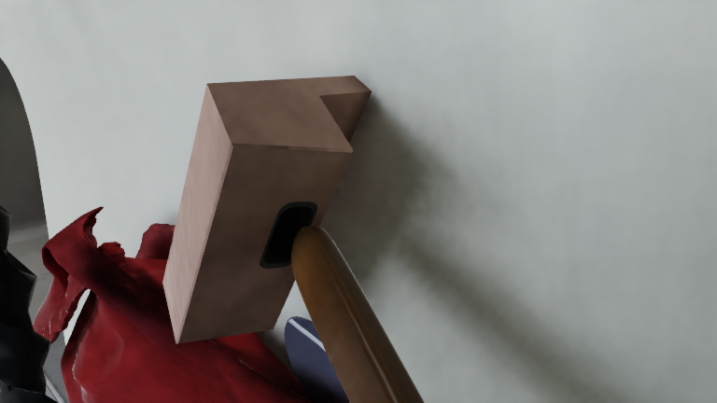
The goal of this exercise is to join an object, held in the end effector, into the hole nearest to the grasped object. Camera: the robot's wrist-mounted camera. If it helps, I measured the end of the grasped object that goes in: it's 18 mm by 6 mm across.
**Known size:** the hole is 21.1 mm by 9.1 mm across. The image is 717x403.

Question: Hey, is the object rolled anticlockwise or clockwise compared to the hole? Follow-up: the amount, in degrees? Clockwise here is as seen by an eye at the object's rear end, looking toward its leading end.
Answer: 2° anticlockwise
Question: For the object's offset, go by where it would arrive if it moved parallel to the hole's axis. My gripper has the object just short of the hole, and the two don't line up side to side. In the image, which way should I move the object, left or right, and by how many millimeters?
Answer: Left, 3.3 mm
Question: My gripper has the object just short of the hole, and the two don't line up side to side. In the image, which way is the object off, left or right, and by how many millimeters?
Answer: Right, 3.3 mm
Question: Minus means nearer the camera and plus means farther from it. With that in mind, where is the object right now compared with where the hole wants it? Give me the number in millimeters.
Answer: +1.2 mm
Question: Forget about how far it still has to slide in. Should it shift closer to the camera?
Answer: Yes
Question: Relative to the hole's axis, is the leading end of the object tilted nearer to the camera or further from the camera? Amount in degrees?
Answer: 4° further
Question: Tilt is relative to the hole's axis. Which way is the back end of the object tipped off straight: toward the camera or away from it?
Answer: The back end is tipped toward the camera.
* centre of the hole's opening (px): (287, 236)
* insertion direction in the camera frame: [-0.40, -0.68, 0.61]
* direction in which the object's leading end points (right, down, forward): [-0.40, -0.63, 0.67]
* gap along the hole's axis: 1.0 mm
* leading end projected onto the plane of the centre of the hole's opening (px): (300, 233)
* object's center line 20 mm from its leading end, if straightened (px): (330, 297)
